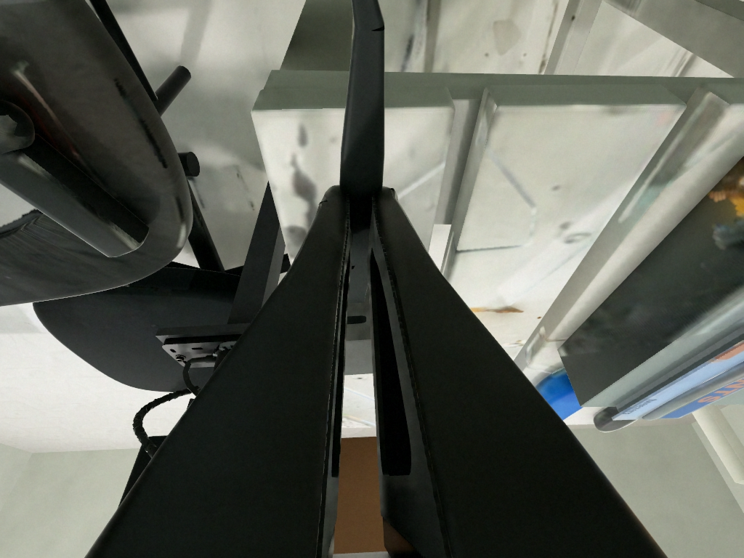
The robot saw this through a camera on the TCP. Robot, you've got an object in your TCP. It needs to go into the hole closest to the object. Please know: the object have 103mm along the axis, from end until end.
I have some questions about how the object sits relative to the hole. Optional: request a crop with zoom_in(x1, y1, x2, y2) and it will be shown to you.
zoom_in(290, 220, 400, 330)
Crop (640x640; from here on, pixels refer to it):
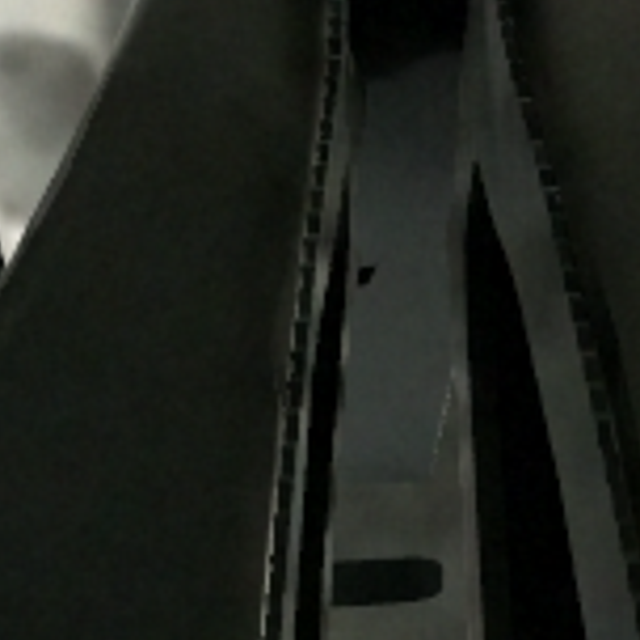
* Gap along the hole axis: 7 mm
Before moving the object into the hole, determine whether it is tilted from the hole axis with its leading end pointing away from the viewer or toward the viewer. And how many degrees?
11° away
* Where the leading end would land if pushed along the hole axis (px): x=388, y=535
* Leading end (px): x=376, y=469
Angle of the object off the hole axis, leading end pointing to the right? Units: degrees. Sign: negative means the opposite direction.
-6
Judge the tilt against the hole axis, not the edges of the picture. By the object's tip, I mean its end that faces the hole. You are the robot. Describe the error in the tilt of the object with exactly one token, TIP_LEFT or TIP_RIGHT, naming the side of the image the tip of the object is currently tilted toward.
TIP_LEFT
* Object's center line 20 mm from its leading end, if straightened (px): x=334, y=255
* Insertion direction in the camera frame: [0.08, 0.64, 0.77]
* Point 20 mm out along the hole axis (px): x=327, y=390
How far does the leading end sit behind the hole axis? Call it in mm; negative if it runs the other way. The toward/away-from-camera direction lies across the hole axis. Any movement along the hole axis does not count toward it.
3
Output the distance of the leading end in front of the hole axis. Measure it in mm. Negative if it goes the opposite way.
-3
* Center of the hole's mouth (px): x=368, y=582
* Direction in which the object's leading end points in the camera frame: [-0.06, 0.51, 0.86]
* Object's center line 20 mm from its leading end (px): x=383, y=302
